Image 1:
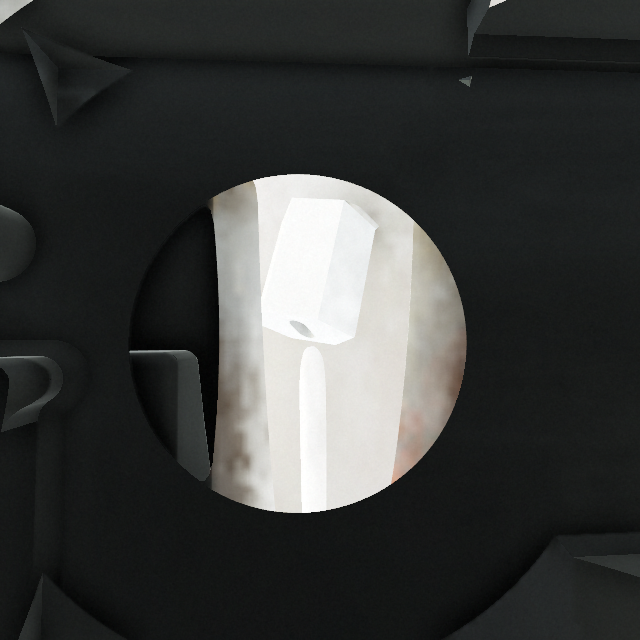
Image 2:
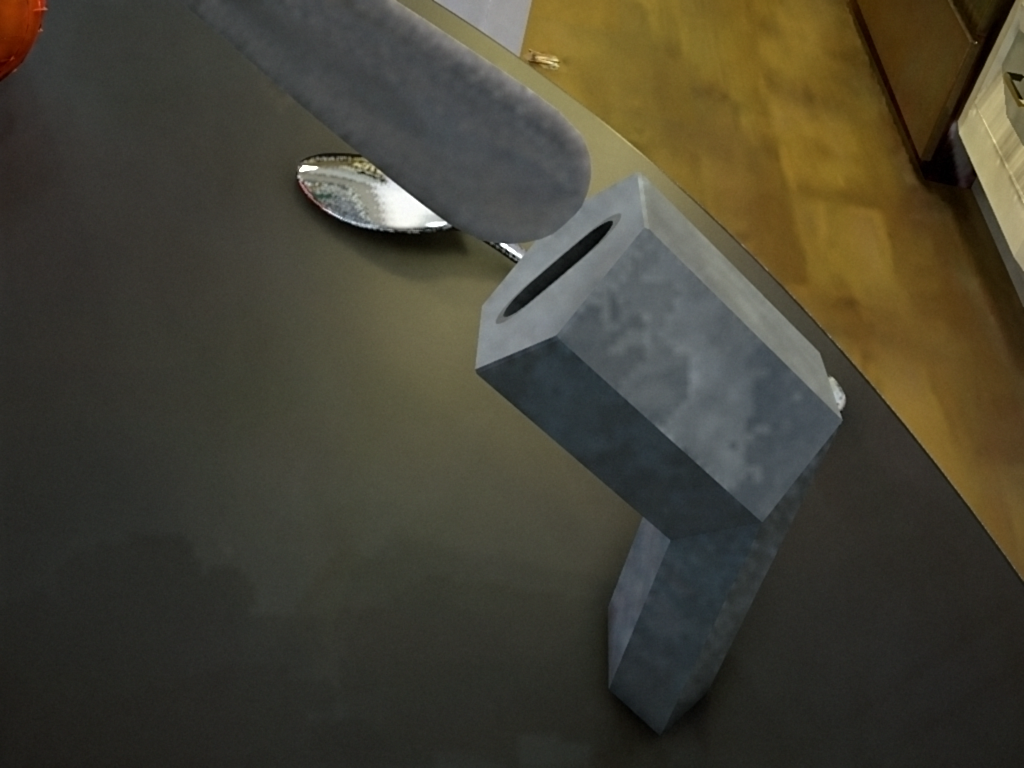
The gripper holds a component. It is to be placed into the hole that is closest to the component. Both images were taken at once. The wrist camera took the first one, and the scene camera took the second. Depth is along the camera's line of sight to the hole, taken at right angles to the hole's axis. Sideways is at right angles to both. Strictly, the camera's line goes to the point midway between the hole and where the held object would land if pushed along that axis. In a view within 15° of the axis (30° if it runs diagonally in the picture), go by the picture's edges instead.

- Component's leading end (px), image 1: (313, 347)
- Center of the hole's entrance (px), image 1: (302, 329)
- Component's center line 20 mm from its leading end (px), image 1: (313, 411)
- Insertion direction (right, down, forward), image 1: [0.21, -0.94, 0.27]
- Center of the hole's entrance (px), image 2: (556, 269)
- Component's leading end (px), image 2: (569, 217)
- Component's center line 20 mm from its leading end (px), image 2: (456, 135)
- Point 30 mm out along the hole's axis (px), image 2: (404, 127)
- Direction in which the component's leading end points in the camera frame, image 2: [0.73, 0.45, 0.52]
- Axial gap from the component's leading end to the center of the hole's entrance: 7 mm
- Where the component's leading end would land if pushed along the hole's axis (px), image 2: (607, 254)
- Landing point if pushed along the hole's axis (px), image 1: (318, 325)
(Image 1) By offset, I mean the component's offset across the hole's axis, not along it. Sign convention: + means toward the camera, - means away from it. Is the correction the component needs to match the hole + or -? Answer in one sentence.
The correction is -.
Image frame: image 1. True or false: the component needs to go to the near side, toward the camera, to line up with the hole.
False
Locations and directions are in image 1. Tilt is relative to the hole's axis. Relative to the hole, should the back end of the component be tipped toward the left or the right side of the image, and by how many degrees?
Toward the left side, 13 degrees
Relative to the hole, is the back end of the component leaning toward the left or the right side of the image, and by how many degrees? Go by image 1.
Toward the right side, 13 degrees
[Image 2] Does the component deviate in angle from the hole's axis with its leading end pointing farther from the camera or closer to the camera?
Farther
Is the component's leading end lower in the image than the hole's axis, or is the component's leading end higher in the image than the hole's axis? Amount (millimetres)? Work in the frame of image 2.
6 mm higher
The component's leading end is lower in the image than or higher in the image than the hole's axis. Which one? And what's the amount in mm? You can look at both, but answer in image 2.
6 mm higher
